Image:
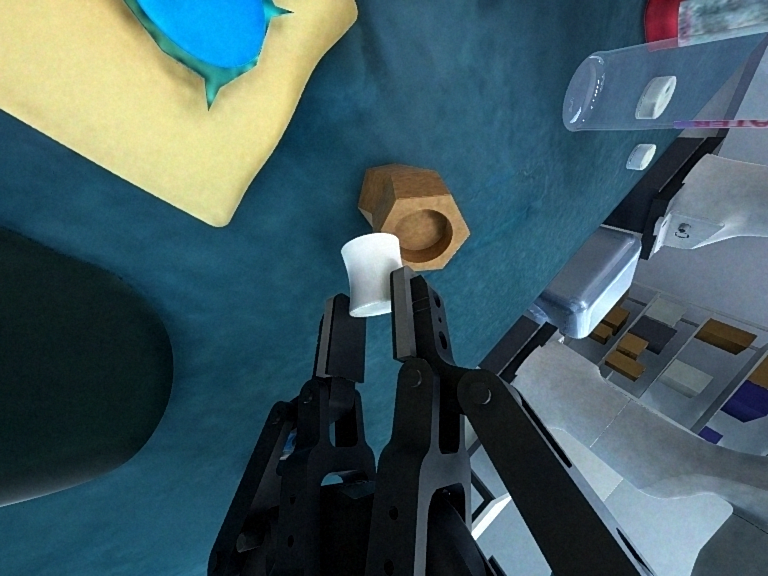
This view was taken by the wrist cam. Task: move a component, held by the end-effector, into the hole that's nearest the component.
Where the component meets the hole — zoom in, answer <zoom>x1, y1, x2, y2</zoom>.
<zoom>240, 150, 500, 410</zoom>
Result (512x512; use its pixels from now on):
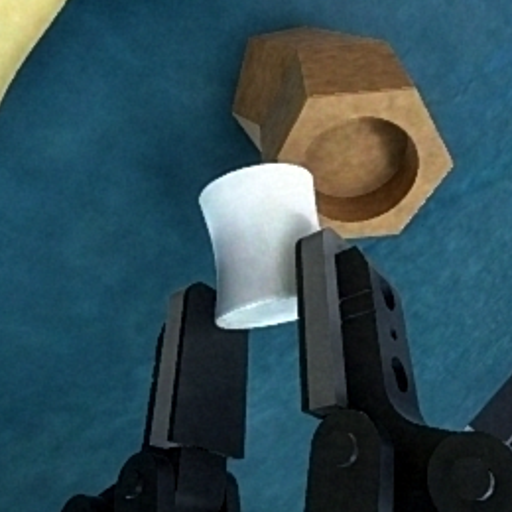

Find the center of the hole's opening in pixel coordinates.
[358, 173]

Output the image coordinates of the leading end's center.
[256, 192]

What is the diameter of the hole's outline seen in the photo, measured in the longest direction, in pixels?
123 px

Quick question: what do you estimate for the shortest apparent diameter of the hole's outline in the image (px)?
102 px

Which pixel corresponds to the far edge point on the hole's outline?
[362, 221]

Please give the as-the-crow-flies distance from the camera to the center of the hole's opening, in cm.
13.6 cm

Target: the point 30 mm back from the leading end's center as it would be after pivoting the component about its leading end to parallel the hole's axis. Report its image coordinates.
[258, 275]

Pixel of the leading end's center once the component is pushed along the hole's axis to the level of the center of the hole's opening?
[256, 173]

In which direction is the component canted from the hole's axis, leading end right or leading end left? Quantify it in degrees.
Left, 4 degrees

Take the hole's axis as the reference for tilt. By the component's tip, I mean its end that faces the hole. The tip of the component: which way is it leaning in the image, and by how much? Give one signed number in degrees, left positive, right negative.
4°

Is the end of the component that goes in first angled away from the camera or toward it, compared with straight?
toward

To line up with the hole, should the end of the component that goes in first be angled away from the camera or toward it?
away

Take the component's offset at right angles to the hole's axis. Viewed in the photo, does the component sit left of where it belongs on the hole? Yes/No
Yes

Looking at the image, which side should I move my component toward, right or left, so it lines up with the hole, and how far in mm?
Right, 26 mm

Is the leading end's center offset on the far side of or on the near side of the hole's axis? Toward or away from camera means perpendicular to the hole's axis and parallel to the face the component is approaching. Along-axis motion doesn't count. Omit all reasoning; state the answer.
Near side

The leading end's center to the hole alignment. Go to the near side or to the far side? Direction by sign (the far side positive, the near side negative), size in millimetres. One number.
6
